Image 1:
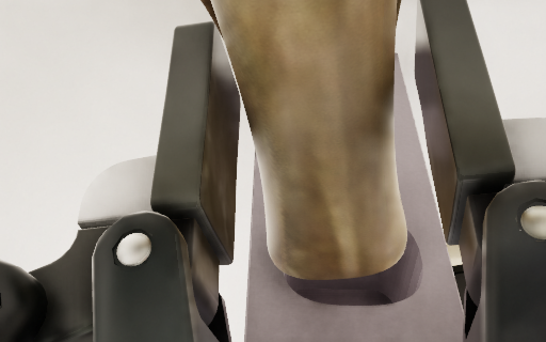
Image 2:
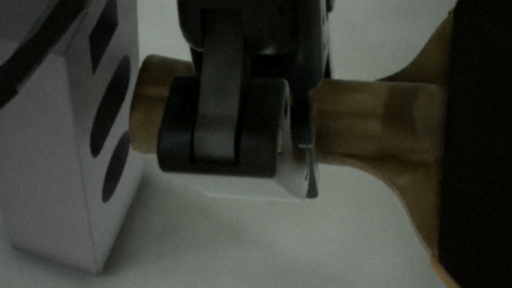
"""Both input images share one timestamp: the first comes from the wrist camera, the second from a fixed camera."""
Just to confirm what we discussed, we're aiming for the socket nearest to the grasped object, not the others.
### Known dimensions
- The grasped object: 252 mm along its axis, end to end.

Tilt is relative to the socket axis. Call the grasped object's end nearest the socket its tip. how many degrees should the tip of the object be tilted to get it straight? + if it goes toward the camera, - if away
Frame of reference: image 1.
+11°
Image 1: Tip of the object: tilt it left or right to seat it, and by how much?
Left by 7°
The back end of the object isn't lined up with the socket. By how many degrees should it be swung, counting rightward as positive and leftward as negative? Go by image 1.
+7°
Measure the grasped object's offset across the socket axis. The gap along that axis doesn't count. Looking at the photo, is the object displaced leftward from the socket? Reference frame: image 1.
Yes
